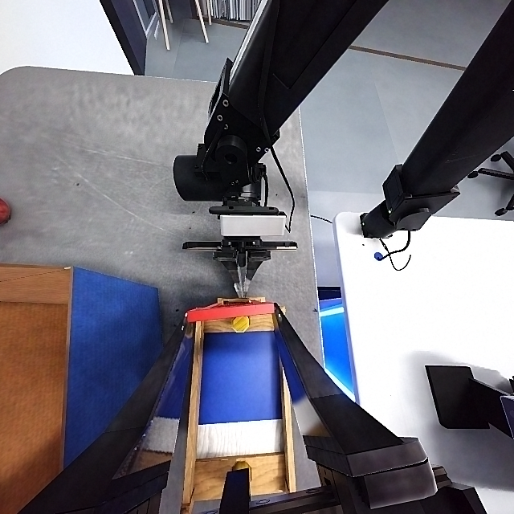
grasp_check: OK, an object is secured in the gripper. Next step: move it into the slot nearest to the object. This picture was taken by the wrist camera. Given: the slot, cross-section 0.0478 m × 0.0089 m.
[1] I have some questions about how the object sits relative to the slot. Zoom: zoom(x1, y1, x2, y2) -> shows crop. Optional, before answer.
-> zoom(180, 240, 280, 340)
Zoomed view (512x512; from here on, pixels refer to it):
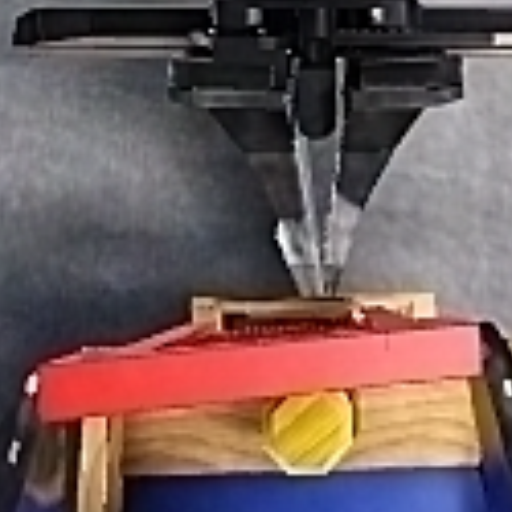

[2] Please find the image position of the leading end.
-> (286, 328)

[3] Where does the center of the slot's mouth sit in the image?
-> (313, 324)

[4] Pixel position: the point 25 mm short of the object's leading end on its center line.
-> (283, 335)

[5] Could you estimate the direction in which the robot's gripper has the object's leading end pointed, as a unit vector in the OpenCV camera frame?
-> [-0.09, 0.21, 0.97]

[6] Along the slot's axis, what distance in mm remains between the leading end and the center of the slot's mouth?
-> Hard to tell from nearly end-on: probably 2 to 26 mm. A side view would settle it.

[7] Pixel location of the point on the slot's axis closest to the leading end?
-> (313, 322)

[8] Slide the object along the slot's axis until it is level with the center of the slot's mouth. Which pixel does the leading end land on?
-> (288, 330)

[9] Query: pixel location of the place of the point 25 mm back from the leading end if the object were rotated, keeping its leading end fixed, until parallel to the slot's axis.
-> (281, 324)

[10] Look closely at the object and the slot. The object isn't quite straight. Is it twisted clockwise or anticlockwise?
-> anticlockwise

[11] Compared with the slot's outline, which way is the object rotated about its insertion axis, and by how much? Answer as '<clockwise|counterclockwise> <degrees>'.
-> counterclockwise 4

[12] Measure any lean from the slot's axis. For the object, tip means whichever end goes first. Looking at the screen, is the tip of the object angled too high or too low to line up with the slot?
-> Too high

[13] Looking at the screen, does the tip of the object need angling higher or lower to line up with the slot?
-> Lower

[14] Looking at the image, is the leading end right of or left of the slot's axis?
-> Left

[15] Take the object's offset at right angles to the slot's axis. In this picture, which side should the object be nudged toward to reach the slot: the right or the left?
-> It should be nudged toward the right.

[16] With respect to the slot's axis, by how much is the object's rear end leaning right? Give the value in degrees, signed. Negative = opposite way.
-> 1

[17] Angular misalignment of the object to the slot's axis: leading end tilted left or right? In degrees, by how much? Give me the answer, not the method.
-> 1 degree left
